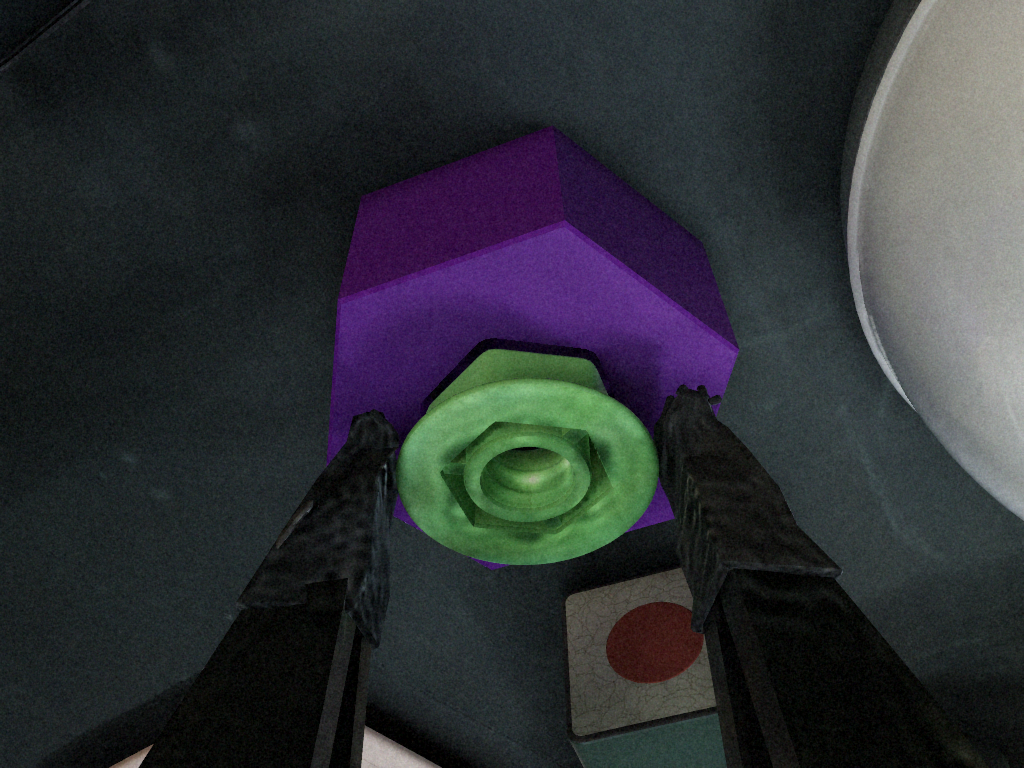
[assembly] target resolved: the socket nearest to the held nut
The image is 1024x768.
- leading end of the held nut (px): (524, 416)
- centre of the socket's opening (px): (523, 419)
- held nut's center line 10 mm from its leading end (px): (527, 468)
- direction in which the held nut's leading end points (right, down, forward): [-0.02, -0.66, 0.75]
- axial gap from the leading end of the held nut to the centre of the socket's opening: 0.003 m
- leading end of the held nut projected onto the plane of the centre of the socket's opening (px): (524, 403)
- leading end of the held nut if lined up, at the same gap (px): (524, 433)
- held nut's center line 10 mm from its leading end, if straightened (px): (526, 463)
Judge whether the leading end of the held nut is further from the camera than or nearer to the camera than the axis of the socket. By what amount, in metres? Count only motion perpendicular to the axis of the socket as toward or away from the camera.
0.003 m nearer
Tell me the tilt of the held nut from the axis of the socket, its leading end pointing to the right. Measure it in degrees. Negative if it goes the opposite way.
0
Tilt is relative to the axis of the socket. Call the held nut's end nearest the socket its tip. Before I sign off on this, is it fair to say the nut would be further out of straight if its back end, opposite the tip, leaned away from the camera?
Yes
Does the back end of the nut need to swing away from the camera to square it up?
No
